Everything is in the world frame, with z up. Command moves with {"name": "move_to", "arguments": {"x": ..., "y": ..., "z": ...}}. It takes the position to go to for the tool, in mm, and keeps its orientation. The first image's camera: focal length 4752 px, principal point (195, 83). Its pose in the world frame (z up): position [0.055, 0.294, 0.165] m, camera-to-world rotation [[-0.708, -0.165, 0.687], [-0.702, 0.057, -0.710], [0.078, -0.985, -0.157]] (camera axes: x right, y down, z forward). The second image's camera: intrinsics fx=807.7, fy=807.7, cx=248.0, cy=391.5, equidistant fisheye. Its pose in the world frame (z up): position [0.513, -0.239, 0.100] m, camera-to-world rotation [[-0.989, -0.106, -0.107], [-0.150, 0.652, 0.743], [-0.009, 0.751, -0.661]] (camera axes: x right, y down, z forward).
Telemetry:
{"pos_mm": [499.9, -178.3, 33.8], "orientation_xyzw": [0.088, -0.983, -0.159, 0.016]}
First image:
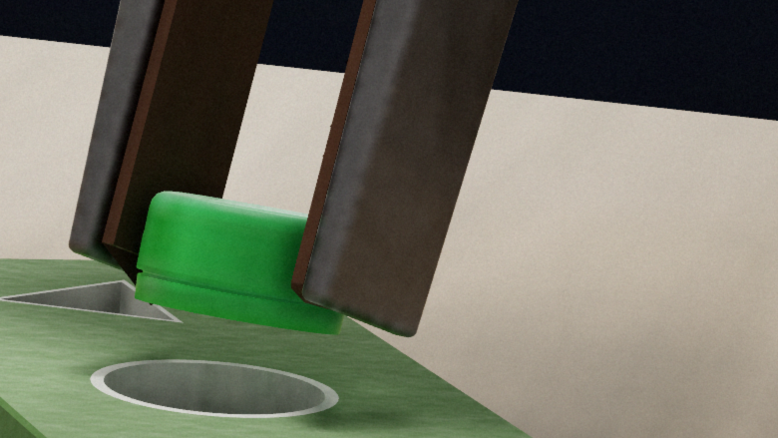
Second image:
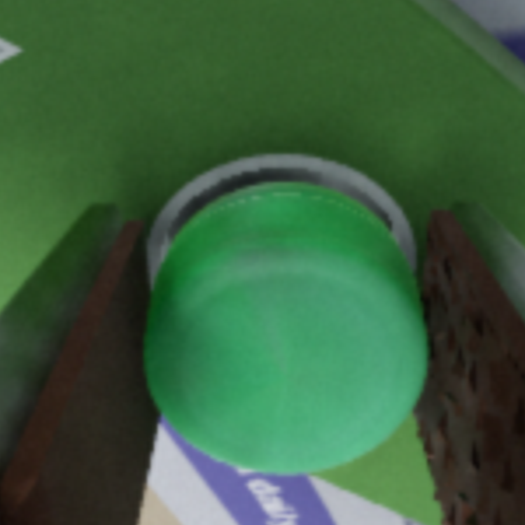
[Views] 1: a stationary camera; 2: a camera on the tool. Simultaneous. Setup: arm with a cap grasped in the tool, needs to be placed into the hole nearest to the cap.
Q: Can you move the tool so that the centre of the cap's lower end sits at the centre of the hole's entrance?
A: {"name": "move_to", "arguments": {"x": 499.4, "y": -174.4, "z": 24.0}}
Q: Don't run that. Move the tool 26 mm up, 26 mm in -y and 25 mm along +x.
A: {"name": "move_to", "arguments": {"x": 524.9, "y": -204.3, "z": 59.8}}
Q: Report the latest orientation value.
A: [0.088, -0.983, -0.159, 0.016]
